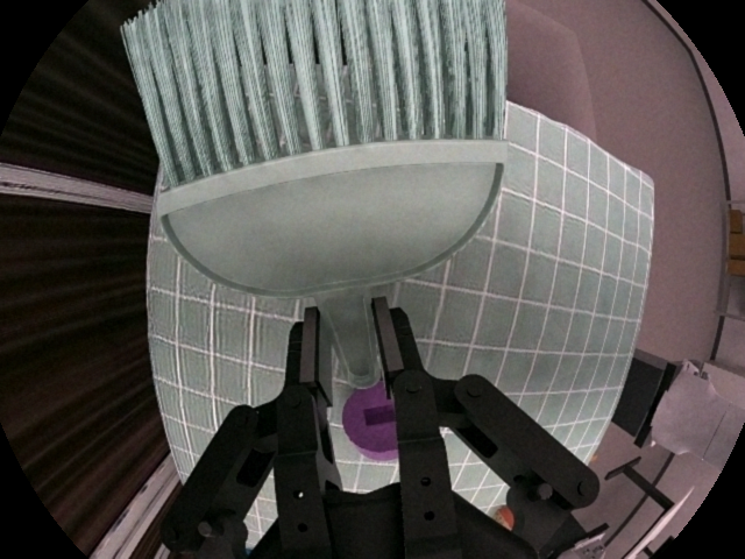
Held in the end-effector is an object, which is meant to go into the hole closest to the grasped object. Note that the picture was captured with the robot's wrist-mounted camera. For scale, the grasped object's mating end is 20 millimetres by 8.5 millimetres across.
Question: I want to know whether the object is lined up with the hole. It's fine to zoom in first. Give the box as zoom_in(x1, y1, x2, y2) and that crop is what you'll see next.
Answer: zoom_in(300, 290, 450, 440)
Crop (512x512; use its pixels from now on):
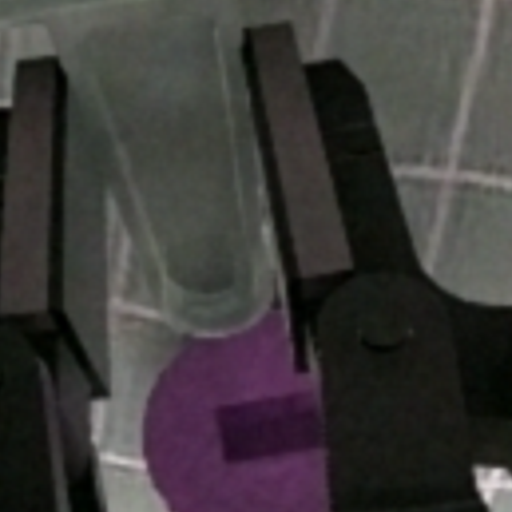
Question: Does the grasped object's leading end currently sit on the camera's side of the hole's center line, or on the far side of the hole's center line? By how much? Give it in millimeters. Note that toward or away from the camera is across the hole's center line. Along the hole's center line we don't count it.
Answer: far side, 9.0 mm
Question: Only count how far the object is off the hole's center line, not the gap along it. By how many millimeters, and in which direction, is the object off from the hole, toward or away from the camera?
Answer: 9.0 mm away from the camera
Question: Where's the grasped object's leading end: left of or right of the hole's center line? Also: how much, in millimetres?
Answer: left, 5.4 mm
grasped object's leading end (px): (219, 318)
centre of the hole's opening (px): (275, 425)
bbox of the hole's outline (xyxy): [212, 386, 341, 464]
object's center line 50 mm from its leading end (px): (175, 145)
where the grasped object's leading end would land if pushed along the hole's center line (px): (240, 393)
